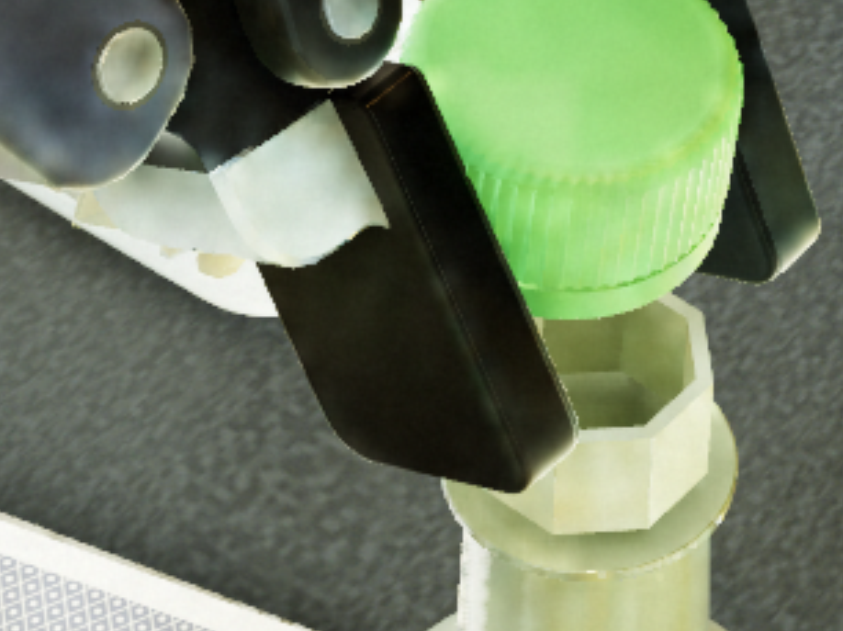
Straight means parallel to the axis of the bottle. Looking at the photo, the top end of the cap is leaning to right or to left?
right
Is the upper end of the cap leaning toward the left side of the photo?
No
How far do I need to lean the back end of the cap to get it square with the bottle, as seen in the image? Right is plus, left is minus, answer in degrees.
-4.1°
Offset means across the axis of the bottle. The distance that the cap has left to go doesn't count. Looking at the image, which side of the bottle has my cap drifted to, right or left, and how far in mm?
Left, 3.4 mm
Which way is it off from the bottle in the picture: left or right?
Left
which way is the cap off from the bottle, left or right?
left
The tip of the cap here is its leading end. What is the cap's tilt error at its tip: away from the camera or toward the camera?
The tip is off by 3.5° away from the camera.
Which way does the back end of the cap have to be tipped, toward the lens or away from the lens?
Away from the lens
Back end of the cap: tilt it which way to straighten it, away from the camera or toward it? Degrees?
Away from the camera, 3.5°
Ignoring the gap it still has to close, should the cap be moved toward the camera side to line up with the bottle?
No
